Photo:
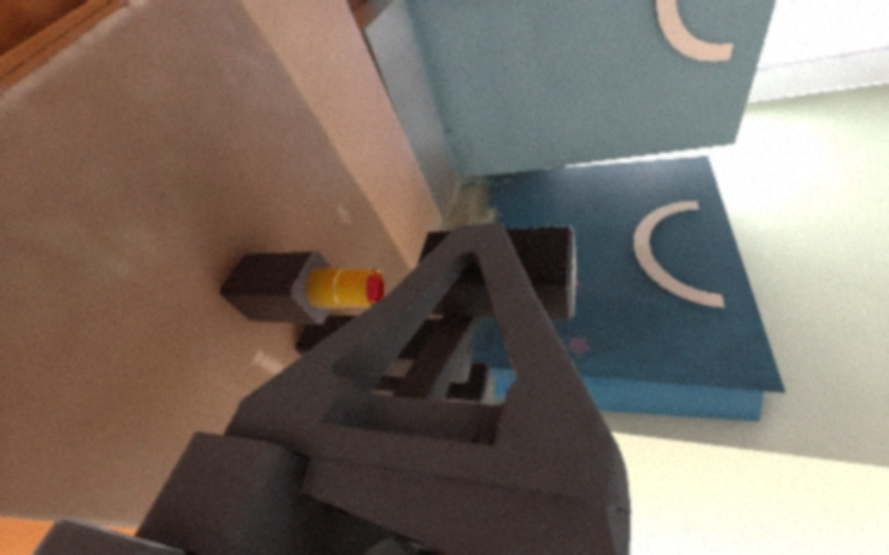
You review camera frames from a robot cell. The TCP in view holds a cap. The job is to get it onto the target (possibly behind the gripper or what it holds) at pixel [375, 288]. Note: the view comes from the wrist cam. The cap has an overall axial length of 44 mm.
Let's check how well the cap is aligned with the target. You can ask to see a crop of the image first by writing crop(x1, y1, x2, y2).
crop(300, 120, 610, 430)
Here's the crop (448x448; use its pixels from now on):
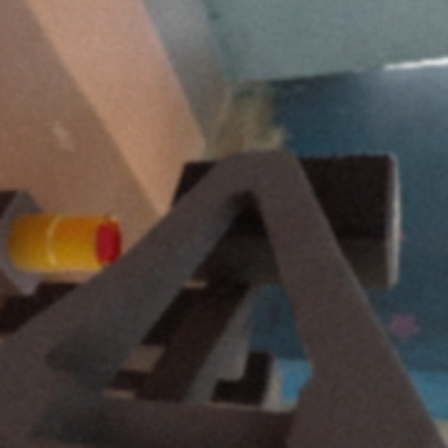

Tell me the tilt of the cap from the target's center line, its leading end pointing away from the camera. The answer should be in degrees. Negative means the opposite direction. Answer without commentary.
0

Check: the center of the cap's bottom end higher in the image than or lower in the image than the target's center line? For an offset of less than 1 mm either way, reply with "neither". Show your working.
Leading end at (190, 221), target at (108, 243)
Gap along the axis ≈ 21.2 mm
Pushed straight on, it lands at (107, 222)
Its miss has a component of 20.8 px toward the top of the picture
Scale that way ≈ 4.19 px/mm
Offset = 20.8 / 4.19 = 5.0 mm
Final answer: higher
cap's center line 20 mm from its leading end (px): (277, 221)
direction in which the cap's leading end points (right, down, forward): [-0.93, -0.01, 0.36]
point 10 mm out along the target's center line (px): (145, 243)
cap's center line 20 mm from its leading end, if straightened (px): (277, 220)
